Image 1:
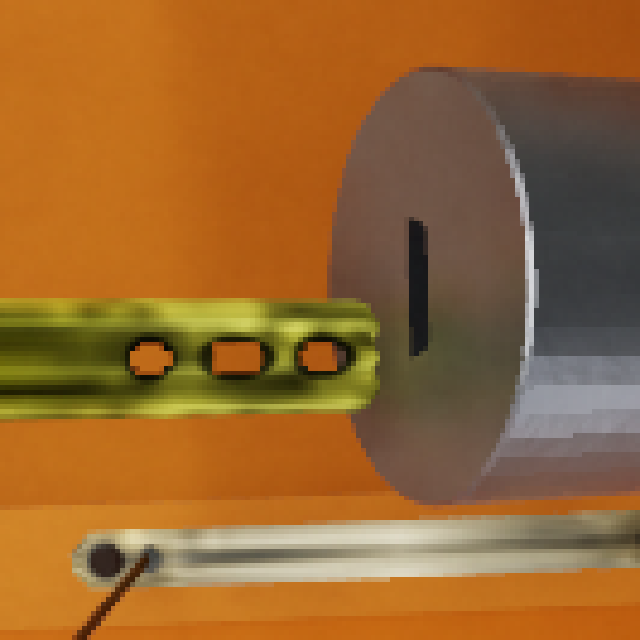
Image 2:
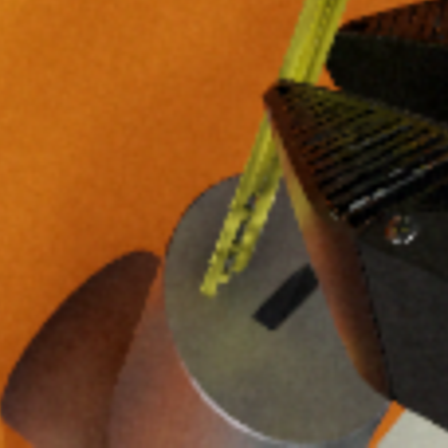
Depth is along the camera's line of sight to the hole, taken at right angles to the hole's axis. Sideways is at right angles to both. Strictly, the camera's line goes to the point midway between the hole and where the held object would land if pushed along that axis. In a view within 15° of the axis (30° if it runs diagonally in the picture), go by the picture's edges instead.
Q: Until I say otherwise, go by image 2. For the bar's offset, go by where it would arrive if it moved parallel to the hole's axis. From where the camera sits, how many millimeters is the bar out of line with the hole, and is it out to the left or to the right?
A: 12 mm, to the left
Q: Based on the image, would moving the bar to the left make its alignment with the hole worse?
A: Yes
